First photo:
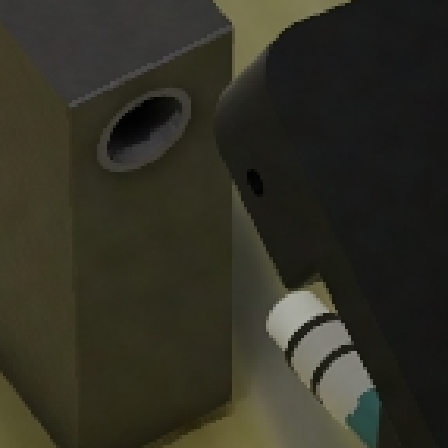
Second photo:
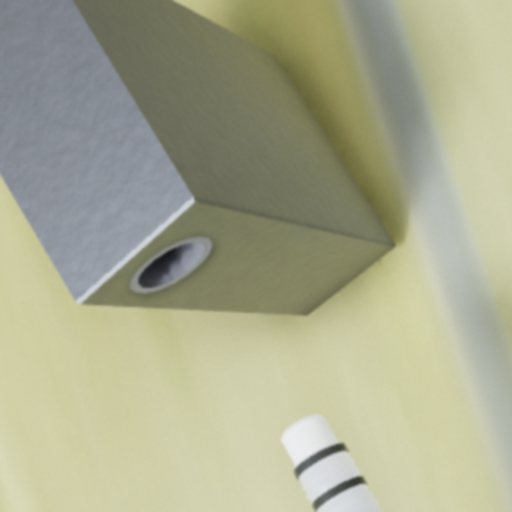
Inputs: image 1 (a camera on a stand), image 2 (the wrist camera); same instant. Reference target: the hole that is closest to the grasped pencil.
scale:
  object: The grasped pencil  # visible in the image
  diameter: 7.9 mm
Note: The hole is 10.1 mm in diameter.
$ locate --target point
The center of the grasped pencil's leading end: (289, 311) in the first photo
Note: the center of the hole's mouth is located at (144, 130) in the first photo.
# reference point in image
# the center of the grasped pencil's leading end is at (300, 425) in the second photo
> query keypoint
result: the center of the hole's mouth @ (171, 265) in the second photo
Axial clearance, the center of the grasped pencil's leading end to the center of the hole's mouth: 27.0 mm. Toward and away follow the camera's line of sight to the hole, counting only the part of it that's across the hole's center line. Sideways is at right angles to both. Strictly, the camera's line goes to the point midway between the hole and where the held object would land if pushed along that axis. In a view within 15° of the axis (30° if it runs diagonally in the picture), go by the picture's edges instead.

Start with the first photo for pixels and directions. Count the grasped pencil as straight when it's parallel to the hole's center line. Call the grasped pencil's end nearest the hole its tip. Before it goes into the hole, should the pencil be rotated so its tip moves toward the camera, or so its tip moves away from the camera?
It should be rotated so its tip moves toward the camera.

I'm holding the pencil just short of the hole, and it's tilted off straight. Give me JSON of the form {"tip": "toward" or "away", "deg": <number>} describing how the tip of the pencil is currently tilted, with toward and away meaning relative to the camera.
{"tip": "away", "deg": 5}

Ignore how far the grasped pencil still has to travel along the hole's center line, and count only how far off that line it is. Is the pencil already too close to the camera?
No

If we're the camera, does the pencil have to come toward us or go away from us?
toward us
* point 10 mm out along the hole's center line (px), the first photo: (192, 188)
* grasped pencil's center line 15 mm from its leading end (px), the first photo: (364, 397)
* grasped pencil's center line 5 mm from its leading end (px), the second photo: (318, 456)
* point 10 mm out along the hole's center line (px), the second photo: (209, 327)
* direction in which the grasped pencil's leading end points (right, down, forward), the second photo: [-0.48, -0.86, 0.18]
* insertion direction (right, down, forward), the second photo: [-0.52, -0.85, 0.11]
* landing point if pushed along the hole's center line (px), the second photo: (199, 260)
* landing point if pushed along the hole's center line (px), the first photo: (158, 151)

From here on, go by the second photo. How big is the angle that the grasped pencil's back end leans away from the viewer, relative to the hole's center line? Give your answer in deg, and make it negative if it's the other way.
-4

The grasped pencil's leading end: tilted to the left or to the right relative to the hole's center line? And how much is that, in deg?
right, 2 deg

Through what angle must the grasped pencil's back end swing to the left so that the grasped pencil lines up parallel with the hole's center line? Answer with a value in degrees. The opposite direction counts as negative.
-2
